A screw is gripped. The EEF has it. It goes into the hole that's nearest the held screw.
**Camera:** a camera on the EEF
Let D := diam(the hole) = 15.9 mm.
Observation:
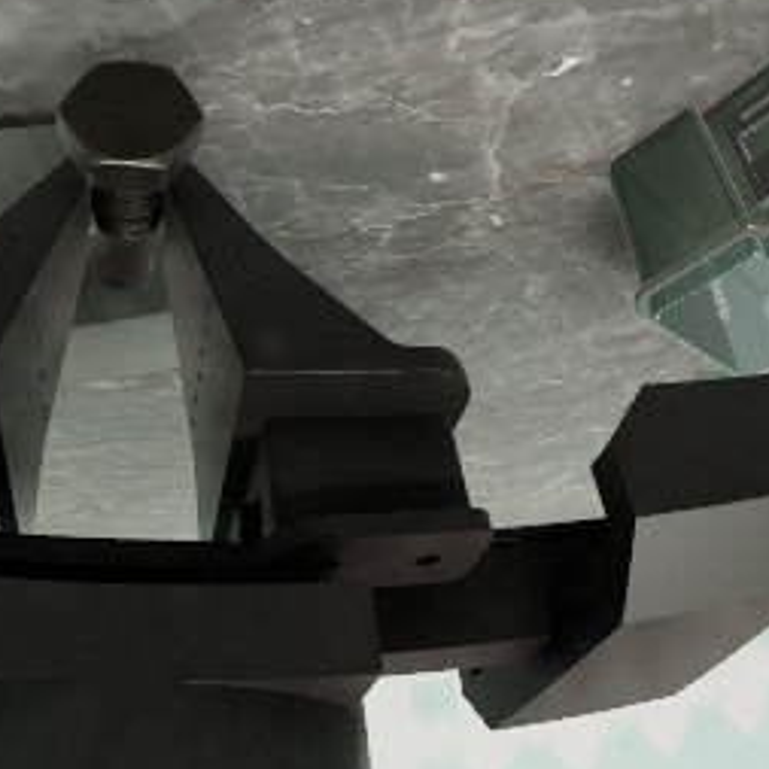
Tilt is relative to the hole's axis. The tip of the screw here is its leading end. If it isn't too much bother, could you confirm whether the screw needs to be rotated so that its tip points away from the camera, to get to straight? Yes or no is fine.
No
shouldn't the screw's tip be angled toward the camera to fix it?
yes
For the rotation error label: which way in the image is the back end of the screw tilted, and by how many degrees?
Left, 4.3°
